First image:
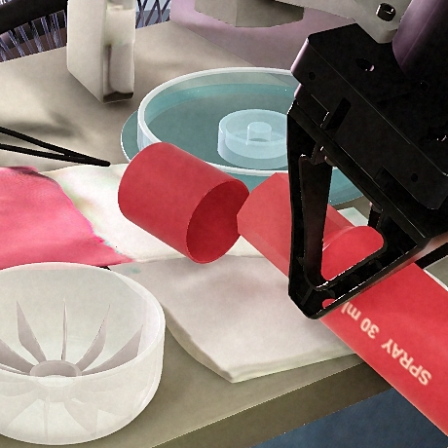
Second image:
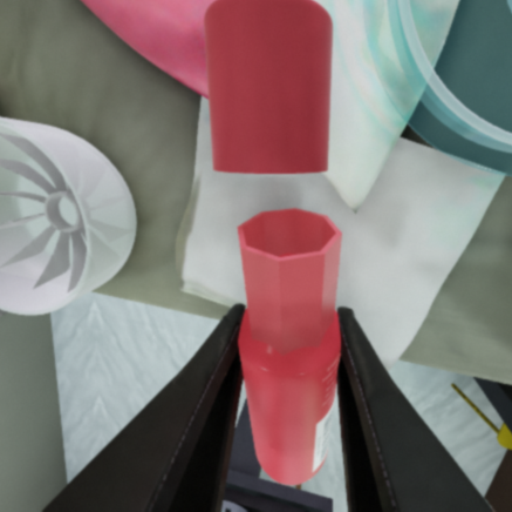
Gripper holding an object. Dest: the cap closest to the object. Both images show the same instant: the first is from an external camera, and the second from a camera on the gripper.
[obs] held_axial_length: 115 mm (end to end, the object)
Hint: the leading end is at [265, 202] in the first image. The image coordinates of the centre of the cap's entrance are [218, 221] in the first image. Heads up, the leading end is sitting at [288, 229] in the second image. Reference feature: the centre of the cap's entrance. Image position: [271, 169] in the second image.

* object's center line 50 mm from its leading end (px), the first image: [365, 290]
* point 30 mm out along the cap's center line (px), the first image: [279, 257]
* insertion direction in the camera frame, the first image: [-0.65, -0.40, 0.64]
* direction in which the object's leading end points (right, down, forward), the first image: [-0.62, -0.59, 0.52]
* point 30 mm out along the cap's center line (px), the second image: [272, 261]
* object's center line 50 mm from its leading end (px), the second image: [290, 350]
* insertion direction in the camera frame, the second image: [0.01, -0.96, -0.28]
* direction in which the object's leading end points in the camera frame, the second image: [-0.01, -0.87, -0.49]
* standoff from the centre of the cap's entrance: 15 mm
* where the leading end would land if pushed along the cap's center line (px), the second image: [288, 172]
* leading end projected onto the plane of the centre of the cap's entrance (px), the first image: [234, 186]
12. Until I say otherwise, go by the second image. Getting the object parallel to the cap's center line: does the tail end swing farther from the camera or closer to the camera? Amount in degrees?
closer, 13 deg
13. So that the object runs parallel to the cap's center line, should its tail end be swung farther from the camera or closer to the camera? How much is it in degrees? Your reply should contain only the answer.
closer, 13 deg
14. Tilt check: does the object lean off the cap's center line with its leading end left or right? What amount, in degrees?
left, 2 deg
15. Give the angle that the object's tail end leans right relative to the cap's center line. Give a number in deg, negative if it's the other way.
2
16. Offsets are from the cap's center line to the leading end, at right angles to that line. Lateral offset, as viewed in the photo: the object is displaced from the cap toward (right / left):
Right
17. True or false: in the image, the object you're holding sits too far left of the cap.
False
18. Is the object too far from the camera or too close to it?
Too close to the camera, by 13 mm.
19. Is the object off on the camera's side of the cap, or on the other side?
the camera's side
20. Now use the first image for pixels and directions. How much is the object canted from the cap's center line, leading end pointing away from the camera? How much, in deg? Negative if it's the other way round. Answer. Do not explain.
-7
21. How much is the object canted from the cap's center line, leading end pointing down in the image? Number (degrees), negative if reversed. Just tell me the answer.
-11
